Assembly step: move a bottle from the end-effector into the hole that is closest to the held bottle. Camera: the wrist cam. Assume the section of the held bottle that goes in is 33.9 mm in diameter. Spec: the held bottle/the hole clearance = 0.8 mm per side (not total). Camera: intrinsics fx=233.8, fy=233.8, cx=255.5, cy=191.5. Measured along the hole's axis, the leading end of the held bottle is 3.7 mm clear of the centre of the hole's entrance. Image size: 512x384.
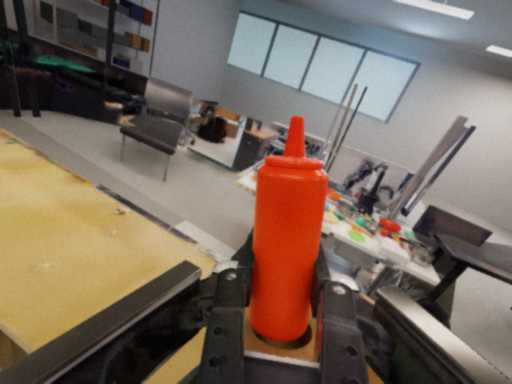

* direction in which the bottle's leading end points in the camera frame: [-0.06, 0.97, 0.23]
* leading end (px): (277, 319)
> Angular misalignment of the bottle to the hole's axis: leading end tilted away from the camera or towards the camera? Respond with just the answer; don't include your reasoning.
away
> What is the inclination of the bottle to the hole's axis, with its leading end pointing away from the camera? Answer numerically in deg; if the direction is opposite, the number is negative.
9
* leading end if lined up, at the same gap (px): (281, 320)
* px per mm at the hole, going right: 1.8
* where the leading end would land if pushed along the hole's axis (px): (277, 325)
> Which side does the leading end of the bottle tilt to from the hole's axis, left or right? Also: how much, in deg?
1° right
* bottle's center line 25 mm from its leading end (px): (281, 280)
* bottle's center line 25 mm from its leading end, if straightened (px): (282, 277)
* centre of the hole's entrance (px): (280, 326)
